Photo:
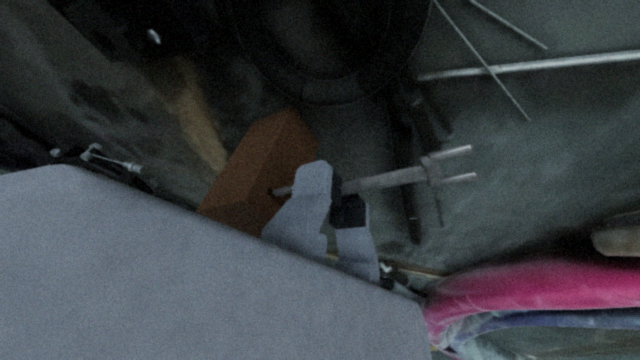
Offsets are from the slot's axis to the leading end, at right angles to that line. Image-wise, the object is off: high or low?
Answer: Low
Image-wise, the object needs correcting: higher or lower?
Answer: Higher
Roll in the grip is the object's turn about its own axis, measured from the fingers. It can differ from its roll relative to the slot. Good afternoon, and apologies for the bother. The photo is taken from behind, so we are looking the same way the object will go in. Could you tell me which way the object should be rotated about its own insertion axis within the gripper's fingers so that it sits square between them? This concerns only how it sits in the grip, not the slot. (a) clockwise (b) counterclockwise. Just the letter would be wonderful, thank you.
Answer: b
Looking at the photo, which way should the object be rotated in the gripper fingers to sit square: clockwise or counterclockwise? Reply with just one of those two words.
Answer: counterclockwise
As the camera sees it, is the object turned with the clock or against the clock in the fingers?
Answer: with
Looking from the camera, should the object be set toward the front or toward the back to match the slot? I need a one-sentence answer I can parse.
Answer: It should be set toward the front.
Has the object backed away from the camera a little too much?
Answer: Yes
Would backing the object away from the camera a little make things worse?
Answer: Yes
